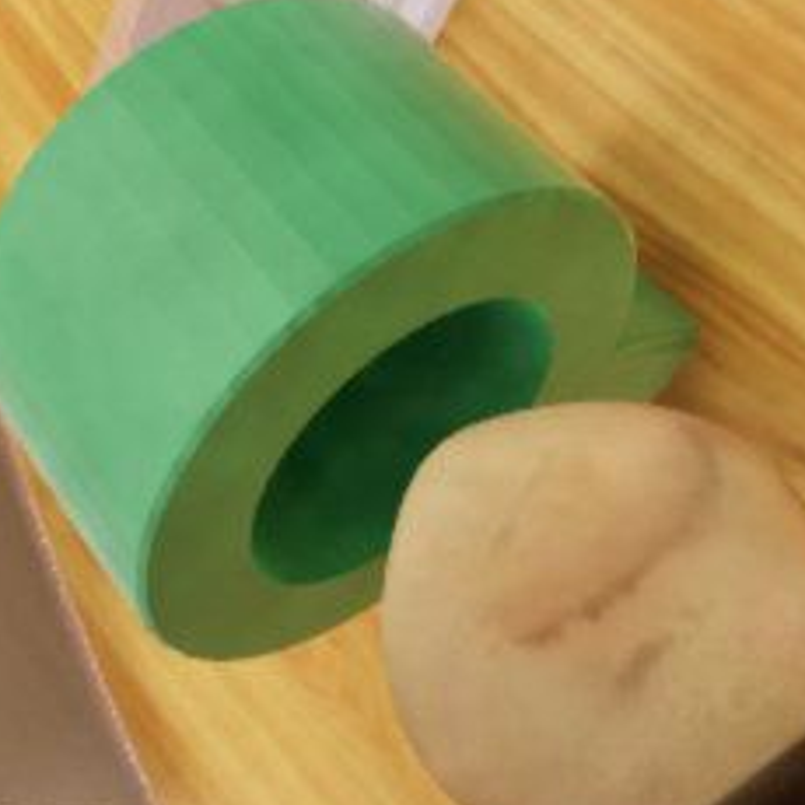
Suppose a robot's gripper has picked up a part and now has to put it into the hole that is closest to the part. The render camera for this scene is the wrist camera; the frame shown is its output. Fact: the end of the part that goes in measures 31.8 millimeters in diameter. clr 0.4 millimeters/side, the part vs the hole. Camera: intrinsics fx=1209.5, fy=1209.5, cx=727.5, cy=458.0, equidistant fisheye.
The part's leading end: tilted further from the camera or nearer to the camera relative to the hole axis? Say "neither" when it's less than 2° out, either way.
neither

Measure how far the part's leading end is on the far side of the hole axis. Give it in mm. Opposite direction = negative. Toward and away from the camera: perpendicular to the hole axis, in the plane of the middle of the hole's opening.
-12.8
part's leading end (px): x=440, y=455
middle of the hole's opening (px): x=409, y=448
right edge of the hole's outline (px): x=550, y=320
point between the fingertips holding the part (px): x=764, y=666
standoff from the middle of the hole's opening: 7.8 mm
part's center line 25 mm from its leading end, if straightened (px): x=677, y=706
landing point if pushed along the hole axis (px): x=376, y=384
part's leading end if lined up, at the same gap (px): x=467, y=512
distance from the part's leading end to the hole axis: 12.9 mm
